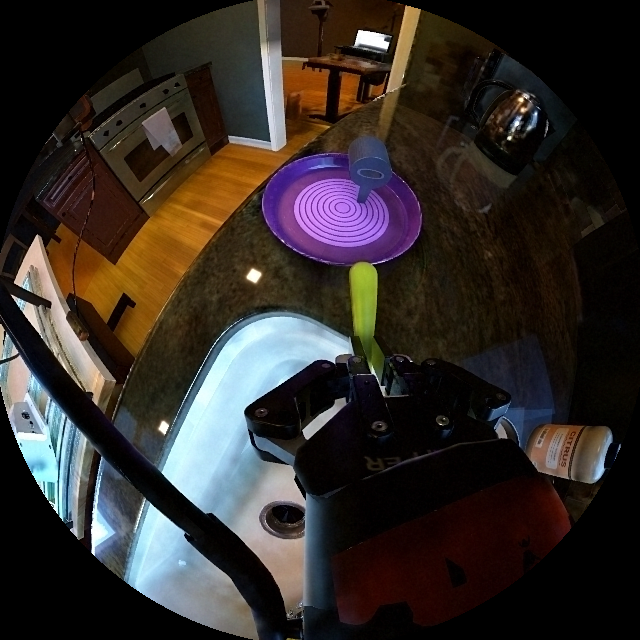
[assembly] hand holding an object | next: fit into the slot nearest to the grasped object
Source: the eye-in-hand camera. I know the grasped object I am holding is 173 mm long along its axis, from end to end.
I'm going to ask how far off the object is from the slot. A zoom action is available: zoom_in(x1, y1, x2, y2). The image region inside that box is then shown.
zoom_in(200, 130, 490, 420)
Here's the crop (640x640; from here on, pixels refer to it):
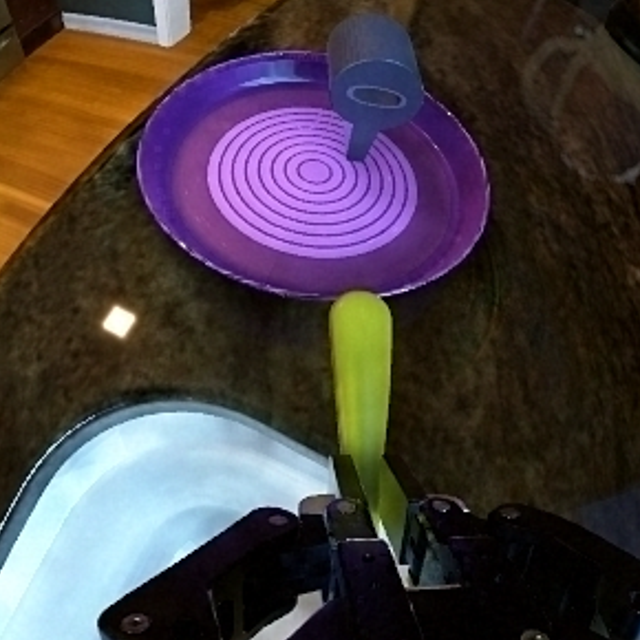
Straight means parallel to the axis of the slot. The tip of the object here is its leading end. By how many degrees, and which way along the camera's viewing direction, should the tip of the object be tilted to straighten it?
14° away from the camera
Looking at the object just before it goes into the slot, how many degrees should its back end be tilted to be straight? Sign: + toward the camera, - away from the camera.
+14°
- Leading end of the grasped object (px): (359,290)
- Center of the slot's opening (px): (377,96)
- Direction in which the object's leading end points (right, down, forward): [0.01, -1.00, 0.03]
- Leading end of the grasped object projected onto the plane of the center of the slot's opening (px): (349,98)
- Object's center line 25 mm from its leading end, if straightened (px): (361,353)
